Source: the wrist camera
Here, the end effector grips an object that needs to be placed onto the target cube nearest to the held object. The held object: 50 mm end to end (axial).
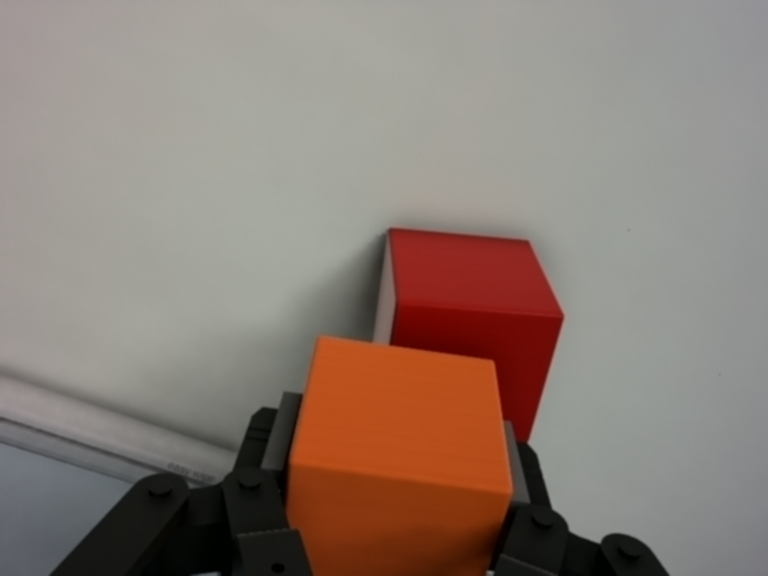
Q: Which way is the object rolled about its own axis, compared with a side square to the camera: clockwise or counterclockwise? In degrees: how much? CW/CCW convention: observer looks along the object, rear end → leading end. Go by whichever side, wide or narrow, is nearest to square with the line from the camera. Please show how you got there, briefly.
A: Across its leading end, its midline runs from [308, 403] to [476, 426]
Square to the camera, that would run from [308, 410] to [478, 419]
So it's rolled about 6° clockwise
So: 6° clockwise
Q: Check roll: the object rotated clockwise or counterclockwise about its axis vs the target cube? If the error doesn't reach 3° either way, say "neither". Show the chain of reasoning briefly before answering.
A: Across its leading end, its midline runs from [308, 403] to [476, 426]
Matched to the target cube, that would run from [308, 404] to [477, 425]
So it's rolled about 1° clockwise
So: neither
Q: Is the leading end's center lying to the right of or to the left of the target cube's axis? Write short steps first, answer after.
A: Leading end at [393, 414], target cube at [467, 377]
Gap along the axis ≈ 10.1 mm
Pushed straight on, it lands at [391, 393]
Its miss has a component of 77.3 px left
Scale that way ≈ 3.28 px/mm
Offset = 77.3 / 3.28 = 23.6 mm
So: left
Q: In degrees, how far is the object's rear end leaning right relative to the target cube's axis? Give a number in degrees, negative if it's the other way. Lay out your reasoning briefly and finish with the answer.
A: Leading end at [393, 414]
50 mm back along its center line: [385, 552]
If it were straight, that would be at [403, 553]
The difference has a component of 17.7 px left
At about 4.24 px/mm, that's 17.7 / 4.24 = 4.2 mm
Its rear end leans asin(4.2 / 50) = 5° that way, so its leading end points right
So: -5
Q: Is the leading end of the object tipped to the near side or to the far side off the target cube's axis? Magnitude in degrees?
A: 1° to the far side
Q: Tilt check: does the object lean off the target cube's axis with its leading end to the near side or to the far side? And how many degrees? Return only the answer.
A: 1° to the far side
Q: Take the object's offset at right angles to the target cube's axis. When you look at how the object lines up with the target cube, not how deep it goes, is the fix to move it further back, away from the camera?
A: No
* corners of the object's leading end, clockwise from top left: [316, 333], [494, 358], [460, 487], [301, 465]
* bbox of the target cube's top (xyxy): [376, 301, 566, 444]
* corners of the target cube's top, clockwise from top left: [396, 301], [566, 315], [529, 444], [376, 434]
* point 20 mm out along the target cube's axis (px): [477, 421]
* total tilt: 5°
